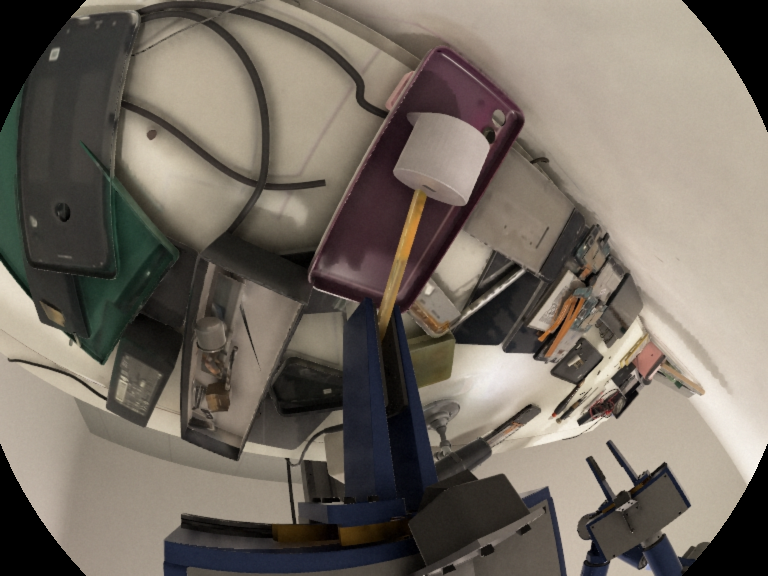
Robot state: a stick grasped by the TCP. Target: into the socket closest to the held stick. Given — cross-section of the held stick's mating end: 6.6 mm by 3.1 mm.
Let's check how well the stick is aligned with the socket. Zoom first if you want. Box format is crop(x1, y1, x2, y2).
crop(360, 160, 460, 260)
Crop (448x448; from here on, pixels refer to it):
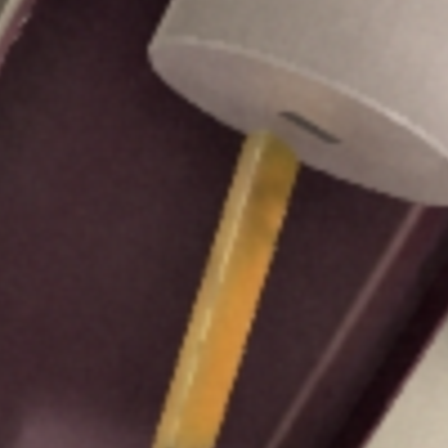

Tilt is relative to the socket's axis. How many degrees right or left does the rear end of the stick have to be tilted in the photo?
7° left.

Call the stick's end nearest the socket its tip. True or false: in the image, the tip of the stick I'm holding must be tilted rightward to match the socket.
True

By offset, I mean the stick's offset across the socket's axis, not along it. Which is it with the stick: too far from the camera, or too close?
Too far from the camera, 6 mm.

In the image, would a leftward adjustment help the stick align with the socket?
No

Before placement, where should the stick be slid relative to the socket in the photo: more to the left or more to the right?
It should be slid more to the right.

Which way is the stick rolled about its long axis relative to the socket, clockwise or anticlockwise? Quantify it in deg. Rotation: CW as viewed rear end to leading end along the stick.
Can't tell exactly from this view: somewhere between 20° clockwise and 14° anticlockwise. A closer look or another angle would help.

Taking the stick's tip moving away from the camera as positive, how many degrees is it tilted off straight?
7°

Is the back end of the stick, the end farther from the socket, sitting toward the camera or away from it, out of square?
Toward the camera

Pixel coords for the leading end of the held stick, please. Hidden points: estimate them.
(275, 139)

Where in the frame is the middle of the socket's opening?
(310, 127)

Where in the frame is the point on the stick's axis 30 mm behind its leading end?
(196, 399)

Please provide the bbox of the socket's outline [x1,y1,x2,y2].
[275, 111, 346, 144]

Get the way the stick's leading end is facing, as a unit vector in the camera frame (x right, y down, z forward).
[0.30, -0.95, -0.03]

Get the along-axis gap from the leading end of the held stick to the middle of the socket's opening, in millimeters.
2 mm

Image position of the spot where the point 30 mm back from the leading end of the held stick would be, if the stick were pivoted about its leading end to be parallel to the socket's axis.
(163, 389)

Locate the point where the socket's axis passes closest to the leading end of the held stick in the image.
(305, 140)
